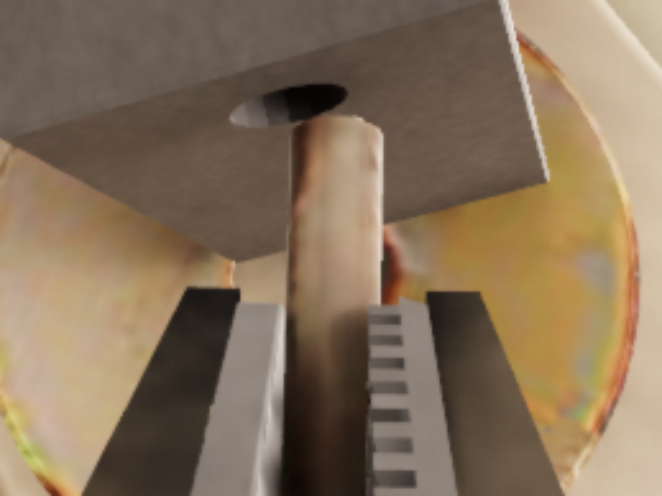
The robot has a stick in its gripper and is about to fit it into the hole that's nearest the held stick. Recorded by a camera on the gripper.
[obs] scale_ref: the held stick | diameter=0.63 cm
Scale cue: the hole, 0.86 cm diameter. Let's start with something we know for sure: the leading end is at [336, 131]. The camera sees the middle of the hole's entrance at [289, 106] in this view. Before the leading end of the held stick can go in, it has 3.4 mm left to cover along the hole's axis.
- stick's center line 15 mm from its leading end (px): [332, 339]
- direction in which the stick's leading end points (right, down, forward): [0.02, -0.97, 0.25]
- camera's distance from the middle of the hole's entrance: 10.6 cm
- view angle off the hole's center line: 73°
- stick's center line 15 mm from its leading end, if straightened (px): [383, 340]
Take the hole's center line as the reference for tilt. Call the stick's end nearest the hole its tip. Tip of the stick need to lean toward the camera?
Yes
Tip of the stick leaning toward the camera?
No
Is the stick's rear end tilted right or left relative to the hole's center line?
left
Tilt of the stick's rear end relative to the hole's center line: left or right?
left
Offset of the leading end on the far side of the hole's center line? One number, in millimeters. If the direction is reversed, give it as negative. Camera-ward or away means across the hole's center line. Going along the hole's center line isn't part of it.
-2.8
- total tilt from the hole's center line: 16°
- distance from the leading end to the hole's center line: 4.0 mm
